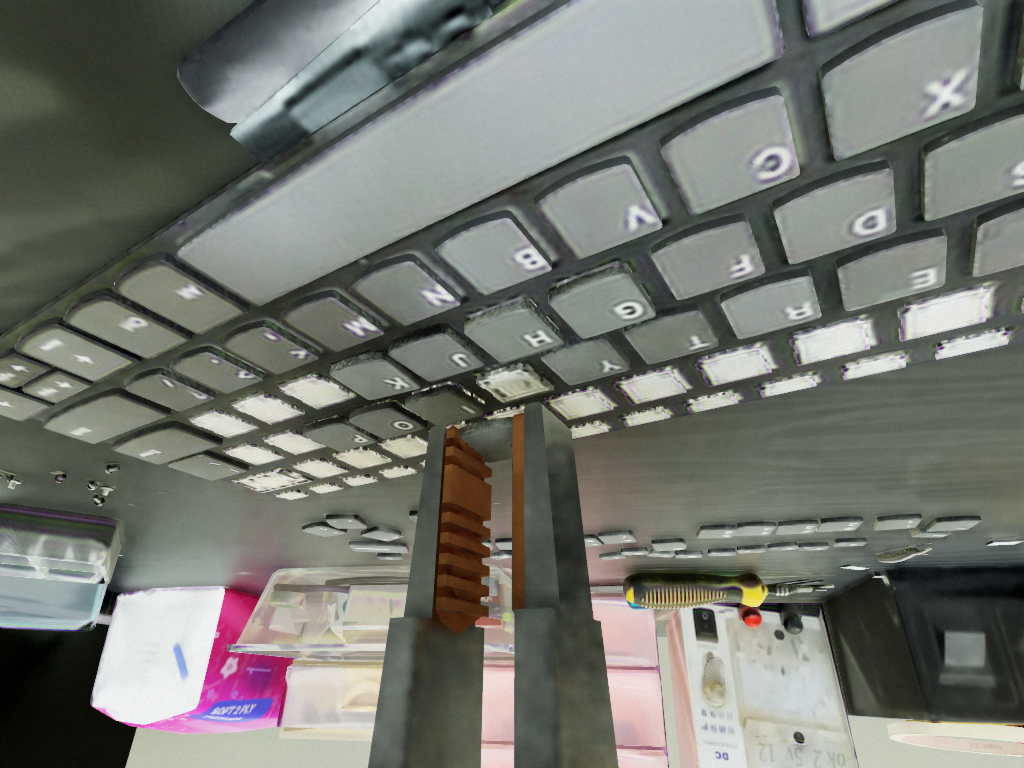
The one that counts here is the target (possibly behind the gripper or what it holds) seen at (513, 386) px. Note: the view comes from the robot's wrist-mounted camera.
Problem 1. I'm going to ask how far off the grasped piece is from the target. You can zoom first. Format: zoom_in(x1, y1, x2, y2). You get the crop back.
zoom_in(410, 290, 580, 460)
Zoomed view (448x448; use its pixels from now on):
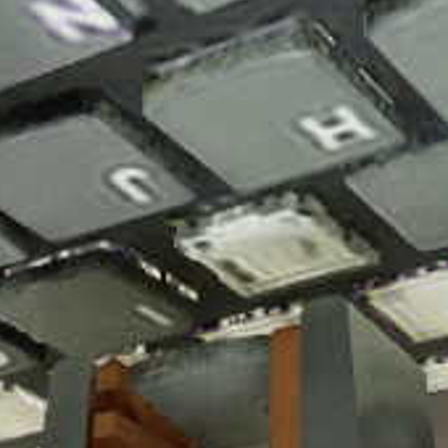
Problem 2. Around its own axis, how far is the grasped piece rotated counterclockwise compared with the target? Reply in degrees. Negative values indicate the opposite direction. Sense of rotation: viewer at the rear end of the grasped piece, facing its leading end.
-5
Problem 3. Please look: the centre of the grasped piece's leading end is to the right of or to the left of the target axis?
left
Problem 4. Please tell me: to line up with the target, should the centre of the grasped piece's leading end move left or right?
right
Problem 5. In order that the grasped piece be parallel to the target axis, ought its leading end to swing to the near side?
yes
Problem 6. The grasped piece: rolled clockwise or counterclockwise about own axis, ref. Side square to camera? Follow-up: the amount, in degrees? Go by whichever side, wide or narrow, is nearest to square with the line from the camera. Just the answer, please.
counterclockwise, 30°
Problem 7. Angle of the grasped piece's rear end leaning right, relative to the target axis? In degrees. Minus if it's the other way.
-1
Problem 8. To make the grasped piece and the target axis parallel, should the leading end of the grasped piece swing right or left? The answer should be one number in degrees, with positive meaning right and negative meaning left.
-1
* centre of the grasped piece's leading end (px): (242, 384)
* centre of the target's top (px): (273, 253)
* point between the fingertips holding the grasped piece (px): (238, 374)
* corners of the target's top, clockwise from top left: (165, 240), (301, 199), (379, 265), (249, 300)
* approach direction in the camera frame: [0.02, -0.88, 0.48]
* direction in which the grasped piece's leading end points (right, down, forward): [0.04, -0.84, 0.54]
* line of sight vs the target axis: 61°
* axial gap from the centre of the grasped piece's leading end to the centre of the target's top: 12.8 mm
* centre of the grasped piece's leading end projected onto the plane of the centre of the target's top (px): (246, 251)
